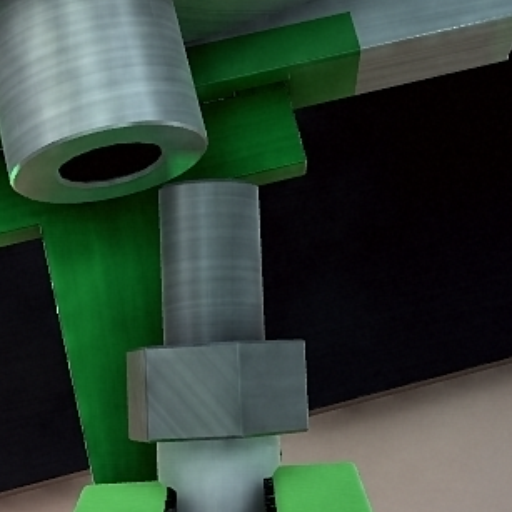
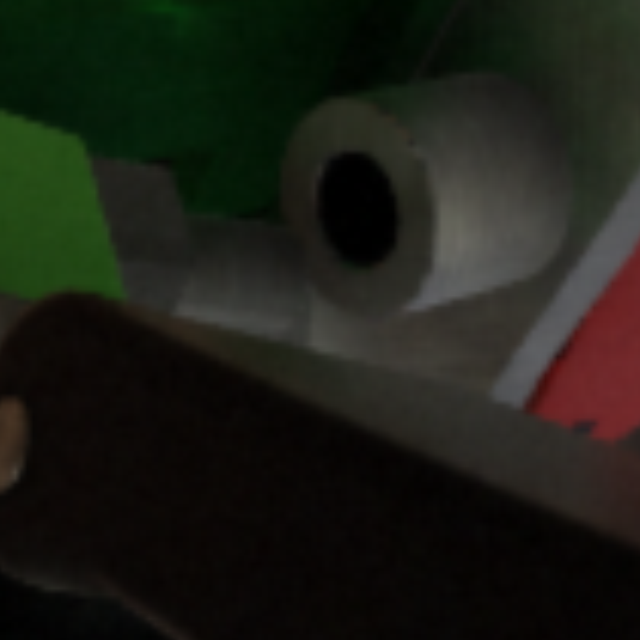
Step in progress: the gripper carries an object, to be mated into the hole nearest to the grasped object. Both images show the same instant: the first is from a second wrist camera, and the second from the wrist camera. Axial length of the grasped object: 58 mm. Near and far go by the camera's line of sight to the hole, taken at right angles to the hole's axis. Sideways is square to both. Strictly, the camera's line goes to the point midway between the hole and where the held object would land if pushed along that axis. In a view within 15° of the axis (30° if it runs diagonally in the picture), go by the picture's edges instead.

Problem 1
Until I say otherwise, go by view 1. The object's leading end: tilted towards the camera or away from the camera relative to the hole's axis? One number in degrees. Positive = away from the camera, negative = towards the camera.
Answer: -10
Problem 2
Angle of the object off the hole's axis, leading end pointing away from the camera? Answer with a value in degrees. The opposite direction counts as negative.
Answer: -10
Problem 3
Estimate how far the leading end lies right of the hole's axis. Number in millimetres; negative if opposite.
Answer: 9
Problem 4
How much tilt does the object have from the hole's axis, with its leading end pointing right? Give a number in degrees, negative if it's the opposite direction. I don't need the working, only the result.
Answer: 11
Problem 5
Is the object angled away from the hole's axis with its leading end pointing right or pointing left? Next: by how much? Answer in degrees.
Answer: 11 deg right
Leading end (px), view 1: (208, 185)
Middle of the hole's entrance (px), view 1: (111, 164)
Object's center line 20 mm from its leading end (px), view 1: (216, 384)
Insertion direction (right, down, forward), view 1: [-0.26, -0.93, 0.27]
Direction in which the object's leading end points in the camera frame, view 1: [-0.05, -0.99, 0.13]
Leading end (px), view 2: (273, 280)
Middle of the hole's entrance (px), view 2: (354, 209)
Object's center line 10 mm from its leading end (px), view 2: (185, 269)
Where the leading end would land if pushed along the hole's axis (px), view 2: (310, 272)
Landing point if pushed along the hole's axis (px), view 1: (198, 146)
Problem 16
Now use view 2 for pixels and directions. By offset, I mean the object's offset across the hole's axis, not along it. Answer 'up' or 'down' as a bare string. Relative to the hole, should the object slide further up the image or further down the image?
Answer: up
